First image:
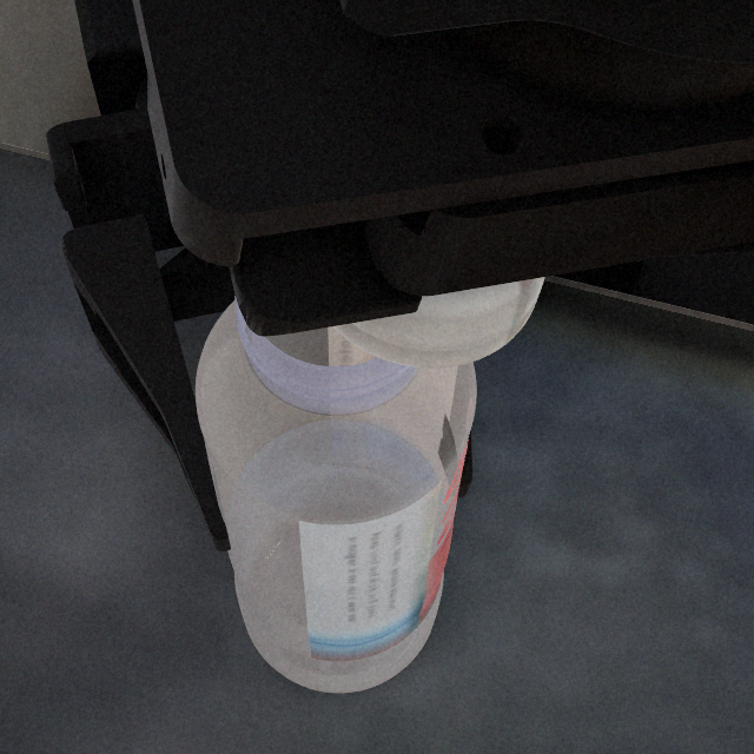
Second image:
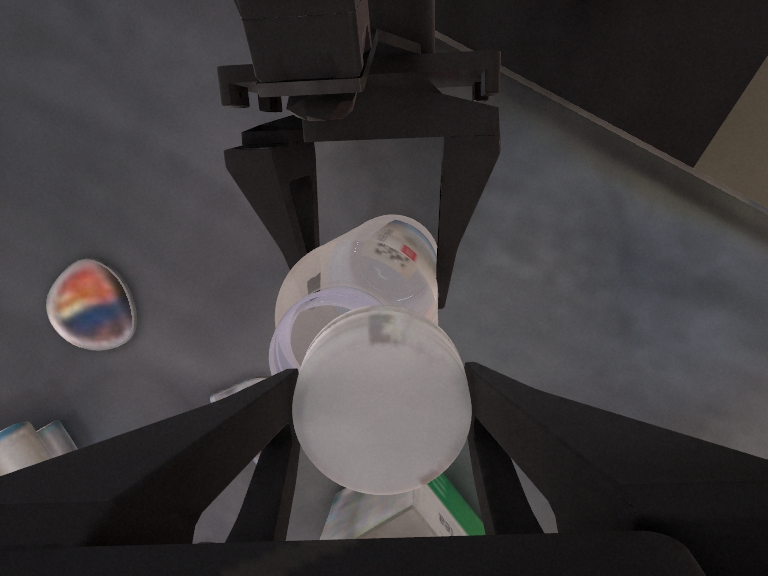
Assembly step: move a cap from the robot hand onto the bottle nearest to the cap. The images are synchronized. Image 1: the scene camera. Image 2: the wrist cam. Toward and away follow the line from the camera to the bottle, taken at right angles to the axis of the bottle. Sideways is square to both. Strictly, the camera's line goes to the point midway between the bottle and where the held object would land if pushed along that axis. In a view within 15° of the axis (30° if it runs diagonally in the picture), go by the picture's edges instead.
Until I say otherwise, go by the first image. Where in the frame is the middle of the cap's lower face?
(421, 266)
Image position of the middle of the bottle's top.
(335, 285)
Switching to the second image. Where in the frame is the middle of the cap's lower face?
(382, 382)
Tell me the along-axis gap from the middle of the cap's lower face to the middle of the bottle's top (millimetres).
5.8
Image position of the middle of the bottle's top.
(330, 363)
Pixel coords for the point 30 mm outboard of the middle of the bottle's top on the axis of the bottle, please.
(300, 412)
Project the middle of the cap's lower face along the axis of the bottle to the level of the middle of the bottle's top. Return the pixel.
(385, 374)
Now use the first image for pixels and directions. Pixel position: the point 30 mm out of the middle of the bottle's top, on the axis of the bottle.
(334, 191)
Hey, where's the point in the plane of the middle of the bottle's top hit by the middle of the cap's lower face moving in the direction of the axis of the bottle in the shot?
(419, 283)
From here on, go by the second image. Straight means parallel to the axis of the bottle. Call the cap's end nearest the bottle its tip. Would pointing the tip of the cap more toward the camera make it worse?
No
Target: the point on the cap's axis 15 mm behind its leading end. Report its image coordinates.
(381, 407)
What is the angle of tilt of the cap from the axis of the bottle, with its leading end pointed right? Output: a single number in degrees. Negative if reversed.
-5
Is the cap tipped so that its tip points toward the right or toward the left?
Its tip points toward the left.
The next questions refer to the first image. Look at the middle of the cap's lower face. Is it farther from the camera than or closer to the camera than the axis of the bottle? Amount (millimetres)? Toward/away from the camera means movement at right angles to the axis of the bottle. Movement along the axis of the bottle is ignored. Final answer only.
1.2 mm farther
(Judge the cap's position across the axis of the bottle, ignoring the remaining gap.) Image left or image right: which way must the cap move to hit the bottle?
Image left
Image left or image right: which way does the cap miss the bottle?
Image right
